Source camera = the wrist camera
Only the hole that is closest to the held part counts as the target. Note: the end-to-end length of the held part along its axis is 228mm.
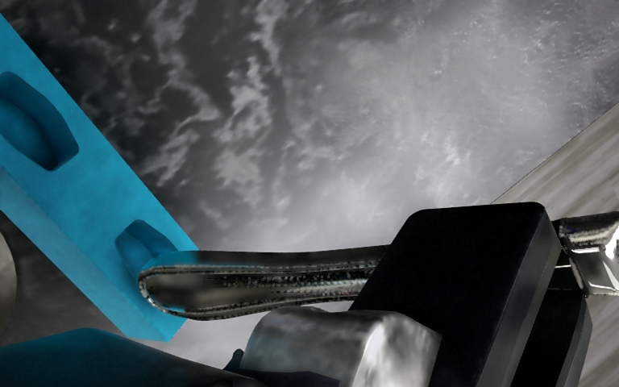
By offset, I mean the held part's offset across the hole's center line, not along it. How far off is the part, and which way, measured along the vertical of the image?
7.8 mm toward the bottom

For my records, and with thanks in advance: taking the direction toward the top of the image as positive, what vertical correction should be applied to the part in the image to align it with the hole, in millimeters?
+7.8 mm

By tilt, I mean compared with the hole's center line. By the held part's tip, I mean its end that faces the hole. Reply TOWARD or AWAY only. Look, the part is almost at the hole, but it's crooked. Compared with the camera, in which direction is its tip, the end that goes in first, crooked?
TOWARD

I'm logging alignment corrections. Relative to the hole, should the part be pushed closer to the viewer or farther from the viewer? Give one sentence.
It should be pushed farther from the viewer.

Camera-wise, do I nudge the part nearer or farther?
farther

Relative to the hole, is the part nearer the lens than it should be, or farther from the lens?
Nearer
